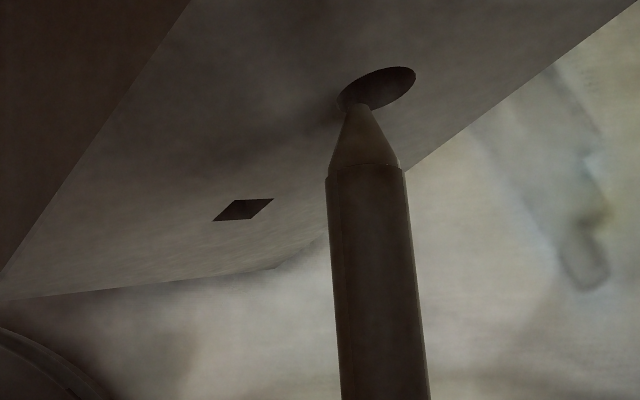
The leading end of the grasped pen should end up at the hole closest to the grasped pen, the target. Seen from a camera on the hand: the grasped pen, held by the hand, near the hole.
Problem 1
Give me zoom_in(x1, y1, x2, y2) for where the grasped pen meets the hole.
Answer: zoom_in(200, 0, 570, 370)
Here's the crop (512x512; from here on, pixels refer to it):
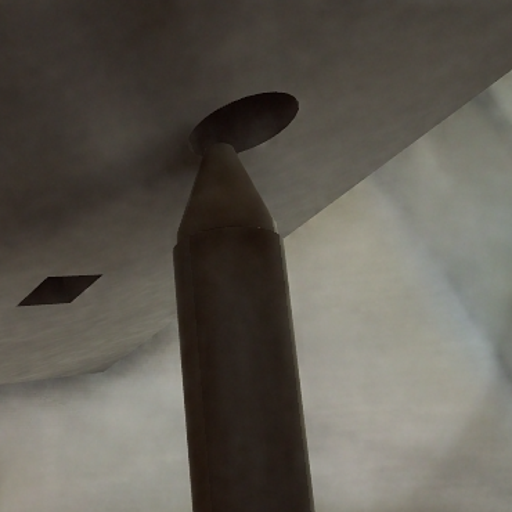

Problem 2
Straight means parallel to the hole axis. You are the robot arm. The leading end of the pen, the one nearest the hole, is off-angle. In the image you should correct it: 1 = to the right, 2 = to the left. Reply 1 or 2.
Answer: 2

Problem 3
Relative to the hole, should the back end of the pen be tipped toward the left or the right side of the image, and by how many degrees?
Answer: Toward the right side, 14 degrees

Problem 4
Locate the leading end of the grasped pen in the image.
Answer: [218, 145]

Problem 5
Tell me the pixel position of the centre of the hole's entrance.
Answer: [243, 125]

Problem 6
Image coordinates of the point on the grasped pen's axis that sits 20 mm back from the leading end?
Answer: [234, 314]

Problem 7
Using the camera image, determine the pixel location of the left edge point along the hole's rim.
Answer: [188, 148]

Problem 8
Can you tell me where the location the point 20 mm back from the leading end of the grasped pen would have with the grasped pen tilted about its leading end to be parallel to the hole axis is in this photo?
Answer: [280, 305]
